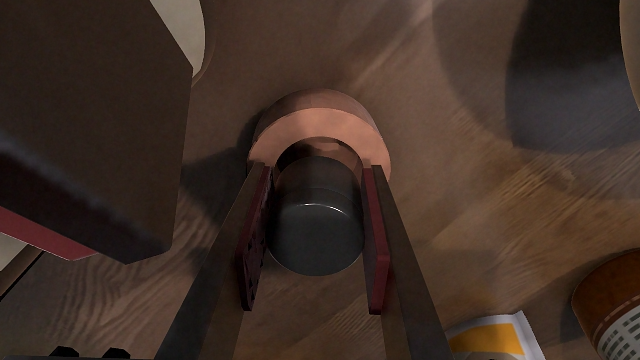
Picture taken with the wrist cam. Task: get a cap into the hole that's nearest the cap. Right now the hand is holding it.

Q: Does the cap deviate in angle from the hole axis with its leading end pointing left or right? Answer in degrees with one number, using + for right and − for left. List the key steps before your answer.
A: Leading end at (317,193)
20 mm back along its center line: (315,228)
If it were straight, that would be at (320,229)
The difference has a component of 4.9 px left
At about 3.17 px/mm, that's 4.9 / 3.17 = 1.5 mm
Its back end leans asin(1.5 / 20) = 4° that way, so its leading end points right
=> 4
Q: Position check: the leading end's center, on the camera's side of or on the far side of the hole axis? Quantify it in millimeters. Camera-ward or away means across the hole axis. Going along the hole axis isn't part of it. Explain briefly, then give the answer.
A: Leading end at (317,193), hole at (318,178)
Gap along the axis ≈ 4.2 mm
Pushed straight in, it lands at (317,187)
Its miss has a component of 9.3 px away from the camera
Scale that way ≈ 2.25 px/mm
Offset = 9.3 / 2.25 = 4.1 mm
=> far side, 4.1 mm
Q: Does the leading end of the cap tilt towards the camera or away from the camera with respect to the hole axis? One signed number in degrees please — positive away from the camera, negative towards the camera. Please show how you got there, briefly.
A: Leading end at (317,193)
20 mm back along its center line: (315,228)
If it were straight, that would be at (320,229)
The difference has a component of 1.3 px towards the camera
At about 2.42 px/mm, that's 1.3 / 2.42 = 0.5 mm
Its back end leans asin(0.5 / 20) = 1° that way, so its leading end points away from the camera
=> 1
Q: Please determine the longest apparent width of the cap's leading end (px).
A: 85 px
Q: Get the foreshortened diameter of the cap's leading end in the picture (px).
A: 71 px
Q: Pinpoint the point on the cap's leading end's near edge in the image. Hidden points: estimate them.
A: (314,156)
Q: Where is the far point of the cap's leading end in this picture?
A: (320,227)
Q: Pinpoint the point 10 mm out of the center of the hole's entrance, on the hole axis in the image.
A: (320,193)
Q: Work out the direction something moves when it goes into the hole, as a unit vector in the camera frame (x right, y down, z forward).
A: [-0.05, -0.53, 0.84]
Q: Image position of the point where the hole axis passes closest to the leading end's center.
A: (319,184)
